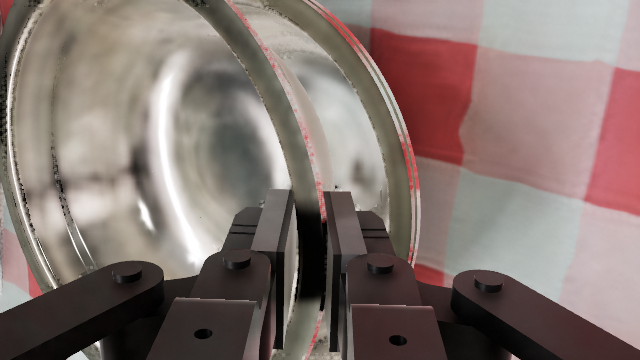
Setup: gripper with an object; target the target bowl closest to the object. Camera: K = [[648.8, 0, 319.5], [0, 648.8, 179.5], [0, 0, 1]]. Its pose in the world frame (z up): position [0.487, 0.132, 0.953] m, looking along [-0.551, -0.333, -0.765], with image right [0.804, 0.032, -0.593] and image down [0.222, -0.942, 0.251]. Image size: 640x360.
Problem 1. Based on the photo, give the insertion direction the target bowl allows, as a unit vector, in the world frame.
[0.00, 0.00, -1.00]

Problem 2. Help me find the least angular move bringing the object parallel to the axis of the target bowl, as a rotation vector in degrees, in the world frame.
[0, 0, 0]

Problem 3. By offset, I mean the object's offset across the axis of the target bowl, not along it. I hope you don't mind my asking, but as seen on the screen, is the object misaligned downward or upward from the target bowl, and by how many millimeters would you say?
Upward, 6 mm

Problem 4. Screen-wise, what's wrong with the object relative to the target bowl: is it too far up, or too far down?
It's too far up on the screen.

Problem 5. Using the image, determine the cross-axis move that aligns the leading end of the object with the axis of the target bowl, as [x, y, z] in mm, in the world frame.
[-2.5, -8.2, 0.0]

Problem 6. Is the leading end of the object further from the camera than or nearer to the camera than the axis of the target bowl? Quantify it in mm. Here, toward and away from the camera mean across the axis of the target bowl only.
6 mm nearer
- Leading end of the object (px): (236, 162)
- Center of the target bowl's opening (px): (236, 182)
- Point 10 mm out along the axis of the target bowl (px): (214, 190)
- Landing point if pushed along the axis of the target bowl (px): (241, 160)
